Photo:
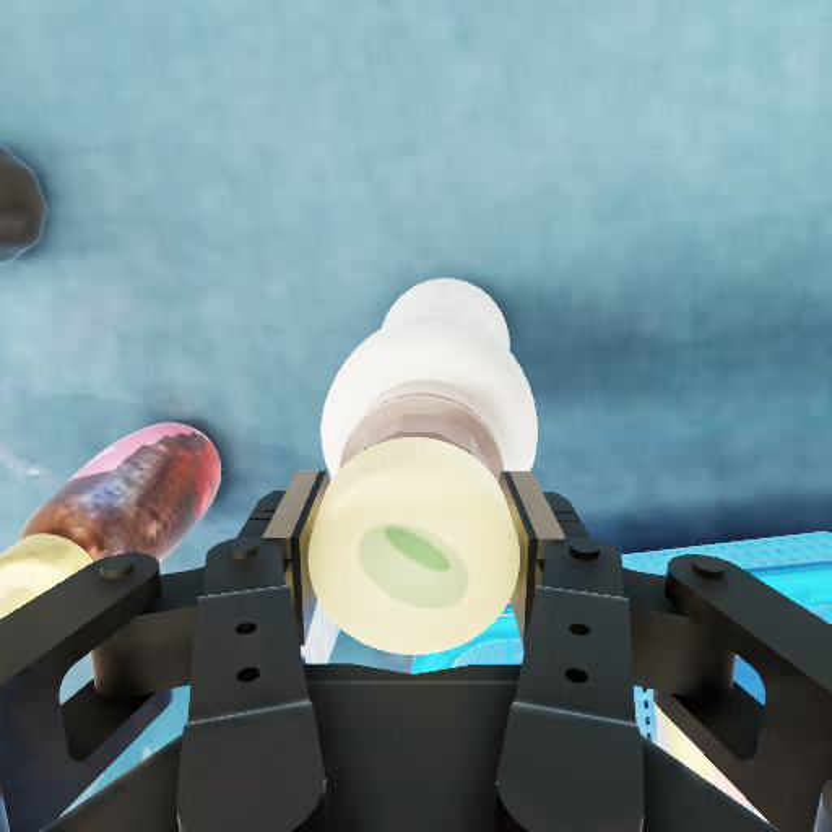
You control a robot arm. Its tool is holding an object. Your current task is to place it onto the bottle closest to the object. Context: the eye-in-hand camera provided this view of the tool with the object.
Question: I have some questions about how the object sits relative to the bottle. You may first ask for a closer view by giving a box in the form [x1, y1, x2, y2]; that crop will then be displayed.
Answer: [300, 380, 560, 640]
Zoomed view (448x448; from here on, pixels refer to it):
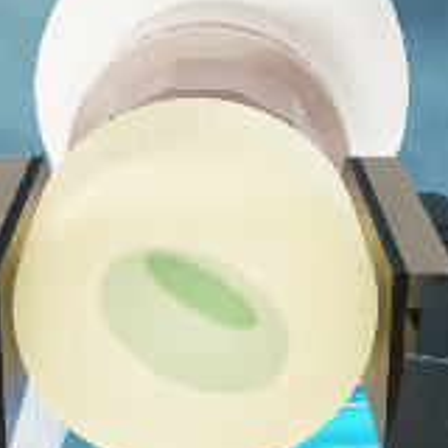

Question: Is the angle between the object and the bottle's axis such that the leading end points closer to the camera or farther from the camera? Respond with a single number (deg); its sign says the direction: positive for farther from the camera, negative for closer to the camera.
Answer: 0

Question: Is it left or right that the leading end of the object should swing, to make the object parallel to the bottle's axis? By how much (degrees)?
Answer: Right, 4°

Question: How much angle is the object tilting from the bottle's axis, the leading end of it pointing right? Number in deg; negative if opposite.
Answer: -4

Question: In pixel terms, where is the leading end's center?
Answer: (195, 248)

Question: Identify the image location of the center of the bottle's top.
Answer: (200, 208)

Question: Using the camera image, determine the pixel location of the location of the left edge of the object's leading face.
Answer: (34, 225)

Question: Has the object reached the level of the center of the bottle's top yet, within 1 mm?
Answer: No

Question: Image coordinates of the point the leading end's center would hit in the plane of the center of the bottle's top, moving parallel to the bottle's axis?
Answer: (202, 207)

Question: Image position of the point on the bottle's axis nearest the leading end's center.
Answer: (193, 248)

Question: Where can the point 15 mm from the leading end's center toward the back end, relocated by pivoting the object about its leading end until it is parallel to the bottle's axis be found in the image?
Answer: (185, 306)
